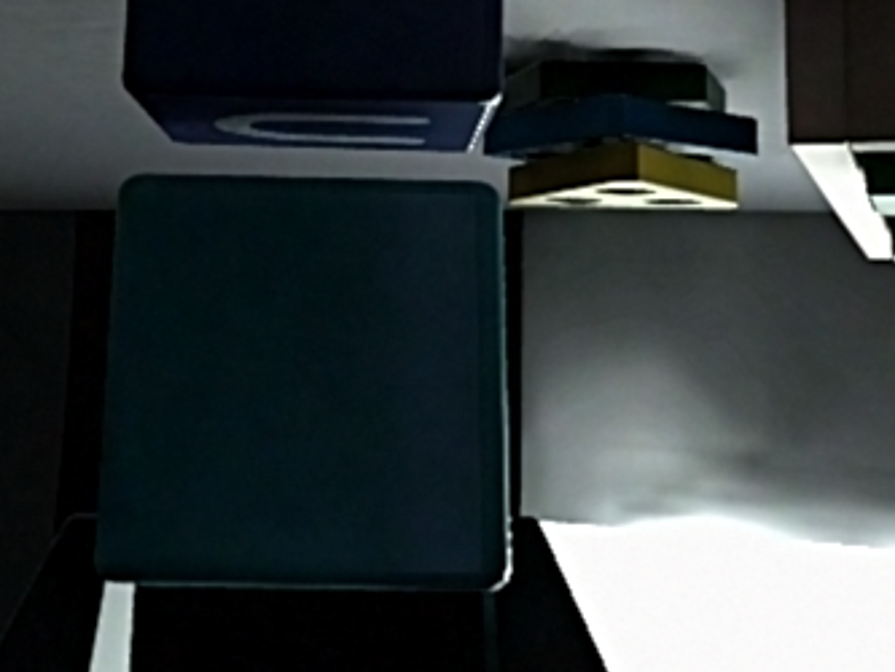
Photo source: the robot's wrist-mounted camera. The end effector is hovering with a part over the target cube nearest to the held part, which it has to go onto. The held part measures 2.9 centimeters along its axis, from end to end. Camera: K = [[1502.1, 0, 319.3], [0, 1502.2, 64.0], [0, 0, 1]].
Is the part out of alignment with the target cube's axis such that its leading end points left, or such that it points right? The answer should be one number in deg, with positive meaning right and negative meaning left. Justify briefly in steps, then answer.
Leading end at (308, 215)
20 mm back along its center line: (303, 461)
If it were straight, that would be at (299, 461)
The difference has a component of 4.4 px right
At about 12.4 px/mm, that's 4.4 / 12.4 = 0.4 mm
Its rear end leans asin(0.4 / 20) = 1° that way, so its leading end points left
=> -1
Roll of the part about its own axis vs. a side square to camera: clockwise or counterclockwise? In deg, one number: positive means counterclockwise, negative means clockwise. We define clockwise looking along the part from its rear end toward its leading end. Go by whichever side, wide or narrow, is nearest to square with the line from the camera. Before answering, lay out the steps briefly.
Across its leading end, its midline runs from (135, 212) to (482, 219)
Square to the camera, that would run from (135, 212) to (482, 219)
So it's rolled about 0°
=> 0
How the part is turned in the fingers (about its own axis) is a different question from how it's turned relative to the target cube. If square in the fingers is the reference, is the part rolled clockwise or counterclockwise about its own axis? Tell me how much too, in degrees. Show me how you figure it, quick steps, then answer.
Across its leading end, its midline runs from (135, 212) to (482, 219)
Square in the fingers, that would run from (136, 214) to (483, 217)
So it's rolled about 3° clockwise
=> Clockwise, 3°
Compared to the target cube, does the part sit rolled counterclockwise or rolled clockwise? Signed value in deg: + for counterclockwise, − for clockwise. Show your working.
Across its leading end, its midline runs from (135, 212) to (482, 219)
Matched to the target cube, that would run from (136, 214) to (483, 217)
So it's rolled about 3° clockwise
=> -3
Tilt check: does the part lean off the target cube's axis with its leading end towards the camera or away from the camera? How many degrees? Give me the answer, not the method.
Away, 8°
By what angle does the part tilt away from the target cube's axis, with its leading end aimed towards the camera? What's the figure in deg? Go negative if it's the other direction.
-8
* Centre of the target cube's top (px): (316, 127)
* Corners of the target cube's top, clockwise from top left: (115, 91), (505, 103), (478, 155), (167, 145)
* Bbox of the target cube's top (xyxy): [115, 91, 505, 155]
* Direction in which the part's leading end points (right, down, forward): [0.02, -0.95, 0.32]
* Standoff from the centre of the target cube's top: 7.5 mm
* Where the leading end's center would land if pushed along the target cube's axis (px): (312, 127)
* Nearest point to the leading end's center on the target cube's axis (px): (313, 215)
